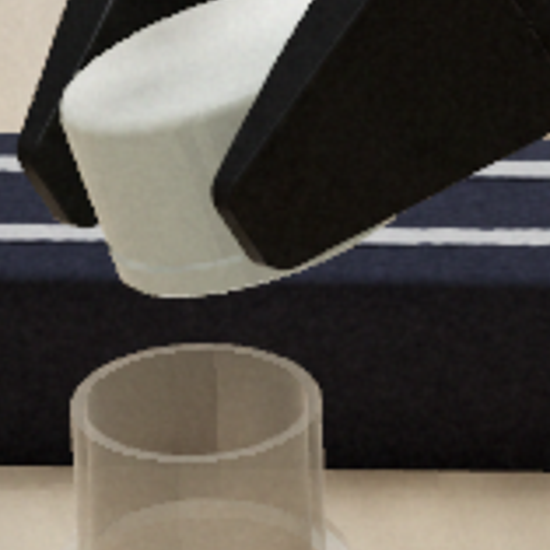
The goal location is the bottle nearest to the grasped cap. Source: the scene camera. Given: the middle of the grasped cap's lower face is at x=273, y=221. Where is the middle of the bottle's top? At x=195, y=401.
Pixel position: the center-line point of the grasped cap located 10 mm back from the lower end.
x=240, y=131
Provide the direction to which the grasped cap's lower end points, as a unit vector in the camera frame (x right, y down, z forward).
[0.32, 0.88, 0.35]
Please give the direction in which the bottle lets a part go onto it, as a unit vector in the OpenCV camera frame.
[0.02, 0.89, 0.45]
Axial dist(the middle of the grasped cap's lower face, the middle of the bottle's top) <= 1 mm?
no
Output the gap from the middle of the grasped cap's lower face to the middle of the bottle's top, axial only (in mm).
16.0 mm
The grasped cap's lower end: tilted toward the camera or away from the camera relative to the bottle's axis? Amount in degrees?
toward, 5.8 degrees
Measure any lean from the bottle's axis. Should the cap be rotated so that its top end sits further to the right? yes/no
yes
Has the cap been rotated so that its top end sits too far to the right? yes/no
no
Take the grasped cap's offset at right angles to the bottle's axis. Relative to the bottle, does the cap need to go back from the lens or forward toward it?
Forward toward the lens, 7.3 mm.
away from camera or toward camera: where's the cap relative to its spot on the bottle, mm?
away from camera, 7.3 mm
